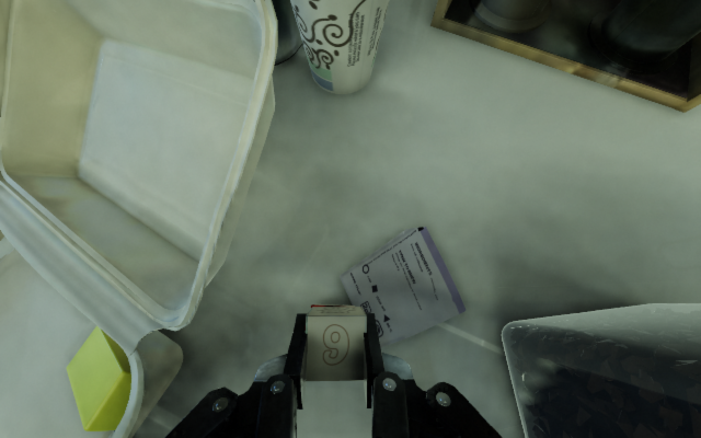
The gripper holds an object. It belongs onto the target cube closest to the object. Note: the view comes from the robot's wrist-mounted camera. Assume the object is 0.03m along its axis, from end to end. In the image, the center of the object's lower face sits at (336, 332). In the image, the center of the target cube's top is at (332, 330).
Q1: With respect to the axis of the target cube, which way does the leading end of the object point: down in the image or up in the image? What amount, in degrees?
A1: Up, 6 degrees
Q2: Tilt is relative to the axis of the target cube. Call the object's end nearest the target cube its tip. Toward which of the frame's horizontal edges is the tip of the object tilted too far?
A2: Toward the top edge
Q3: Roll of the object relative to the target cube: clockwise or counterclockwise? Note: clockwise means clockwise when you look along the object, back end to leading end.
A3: Counterclockwise
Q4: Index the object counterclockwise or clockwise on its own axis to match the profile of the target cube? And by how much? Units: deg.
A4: Clockwise, 2 degrees
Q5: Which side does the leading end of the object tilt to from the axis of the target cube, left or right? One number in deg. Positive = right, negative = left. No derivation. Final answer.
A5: -1
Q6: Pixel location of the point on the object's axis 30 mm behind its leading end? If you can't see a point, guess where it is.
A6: (336, 347)
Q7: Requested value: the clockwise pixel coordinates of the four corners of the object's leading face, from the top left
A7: (312, 306), (361, 306), (362, 359), (310, 359)
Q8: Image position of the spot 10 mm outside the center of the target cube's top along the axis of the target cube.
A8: (331, 332)
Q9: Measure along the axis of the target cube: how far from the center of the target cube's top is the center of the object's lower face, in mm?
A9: Unclear from nearly end-on: about 0 to 12 mm. A side view would help.
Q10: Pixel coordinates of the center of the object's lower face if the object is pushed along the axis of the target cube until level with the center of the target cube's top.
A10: (337, 331)
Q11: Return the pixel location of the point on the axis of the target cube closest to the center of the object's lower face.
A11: (331, 332)
